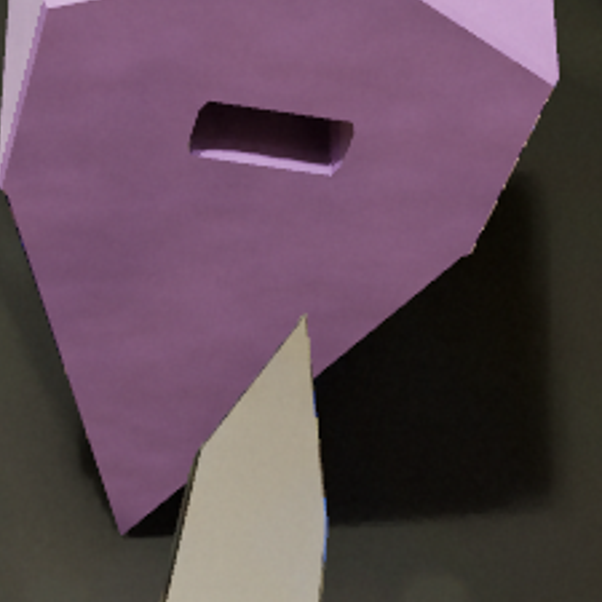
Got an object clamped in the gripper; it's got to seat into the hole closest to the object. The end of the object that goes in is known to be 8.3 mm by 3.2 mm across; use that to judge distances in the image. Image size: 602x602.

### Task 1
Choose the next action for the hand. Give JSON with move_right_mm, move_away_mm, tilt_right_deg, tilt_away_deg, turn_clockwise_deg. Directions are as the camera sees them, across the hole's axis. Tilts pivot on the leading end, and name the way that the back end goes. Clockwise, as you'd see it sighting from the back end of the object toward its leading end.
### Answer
{"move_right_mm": -2.1, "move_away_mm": 3.2, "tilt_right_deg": 12, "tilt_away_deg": 1, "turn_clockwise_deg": 2}
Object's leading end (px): [301, 321]
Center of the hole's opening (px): [270, 138]
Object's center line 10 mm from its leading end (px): [271, 441]
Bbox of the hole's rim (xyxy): [184, 100, 358, 176]
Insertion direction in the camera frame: [-0.01, -0.82, 0.57]
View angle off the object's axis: 55 degrees
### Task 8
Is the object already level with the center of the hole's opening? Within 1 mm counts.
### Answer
No
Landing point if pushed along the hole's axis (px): [299, 110]
